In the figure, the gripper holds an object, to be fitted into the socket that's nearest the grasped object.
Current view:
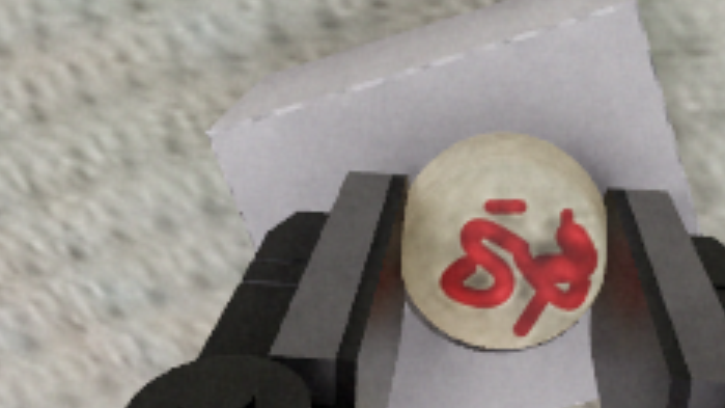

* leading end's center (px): [503, 219]
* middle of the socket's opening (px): [499, 258]
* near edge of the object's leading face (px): [502, 128]
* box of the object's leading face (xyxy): [407, 128, 598, 306]
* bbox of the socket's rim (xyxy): [392, 157, 606, 353]
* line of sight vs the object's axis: 24 degrees
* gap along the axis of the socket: 1.7 mm
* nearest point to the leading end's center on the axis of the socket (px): [499, 264]
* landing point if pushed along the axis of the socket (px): [503, 214]
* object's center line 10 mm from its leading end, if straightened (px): [503, 256]

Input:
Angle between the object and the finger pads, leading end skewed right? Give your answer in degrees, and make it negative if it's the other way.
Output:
0

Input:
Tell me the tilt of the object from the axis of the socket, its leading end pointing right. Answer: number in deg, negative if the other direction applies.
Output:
0

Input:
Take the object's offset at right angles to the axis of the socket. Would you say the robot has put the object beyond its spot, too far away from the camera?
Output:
No
